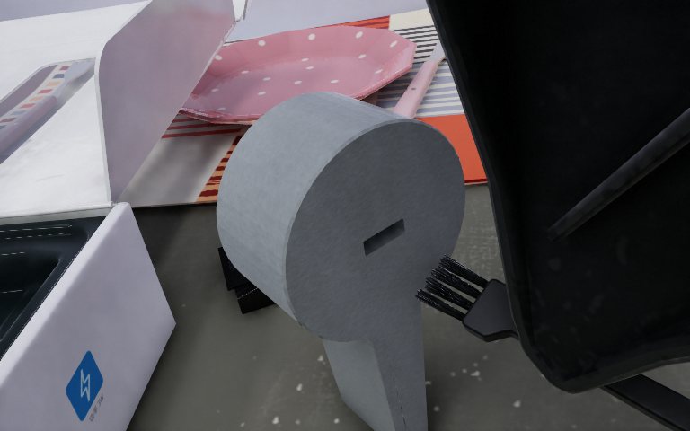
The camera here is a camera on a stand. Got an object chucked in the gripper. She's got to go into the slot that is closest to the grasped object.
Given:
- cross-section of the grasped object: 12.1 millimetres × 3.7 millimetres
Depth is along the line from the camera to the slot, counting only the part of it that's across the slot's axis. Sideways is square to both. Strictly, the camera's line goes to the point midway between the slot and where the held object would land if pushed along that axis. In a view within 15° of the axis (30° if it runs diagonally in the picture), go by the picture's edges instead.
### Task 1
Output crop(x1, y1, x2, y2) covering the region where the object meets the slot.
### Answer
crop(330, 120, 550, 340)
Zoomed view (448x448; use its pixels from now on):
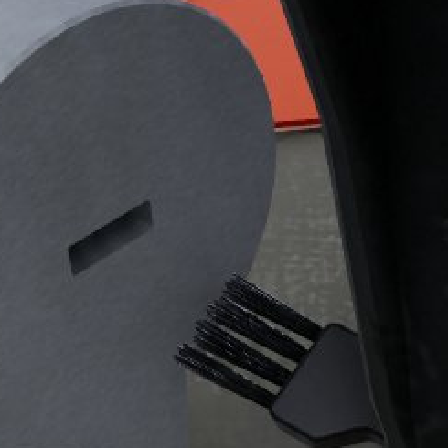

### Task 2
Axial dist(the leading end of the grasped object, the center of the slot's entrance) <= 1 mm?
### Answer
no
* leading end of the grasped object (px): (201, 317)
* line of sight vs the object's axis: 62°

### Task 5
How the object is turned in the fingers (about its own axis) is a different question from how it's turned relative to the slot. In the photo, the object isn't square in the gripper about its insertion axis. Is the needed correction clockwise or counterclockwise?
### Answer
Clockwise
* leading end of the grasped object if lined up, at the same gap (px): (212, 294)

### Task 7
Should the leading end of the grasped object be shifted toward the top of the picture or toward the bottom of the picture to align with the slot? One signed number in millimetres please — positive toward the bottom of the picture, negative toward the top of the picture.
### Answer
-2.6
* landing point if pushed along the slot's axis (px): (102, 258)
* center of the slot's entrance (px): (111, 237)

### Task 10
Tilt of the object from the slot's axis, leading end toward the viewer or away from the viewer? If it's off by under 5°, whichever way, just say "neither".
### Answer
toward

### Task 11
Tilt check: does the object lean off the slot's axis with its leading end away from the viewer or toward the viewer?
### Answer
toward
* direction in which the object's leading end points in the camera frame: [-0.70, -0.37, 0.61]
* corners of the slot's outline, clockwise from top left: (67, 247), (149, 198), (153, 227), (72, 277)

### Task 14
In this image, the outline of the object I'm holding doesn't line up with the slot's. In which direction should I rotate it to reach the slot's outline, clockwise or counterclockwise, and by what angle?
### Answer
Clockwise, 23°.

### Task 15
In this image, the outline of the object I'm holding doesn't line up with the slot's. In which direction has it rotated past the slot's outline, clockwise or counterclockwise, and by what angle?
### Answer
Counterclockwise, 23°.
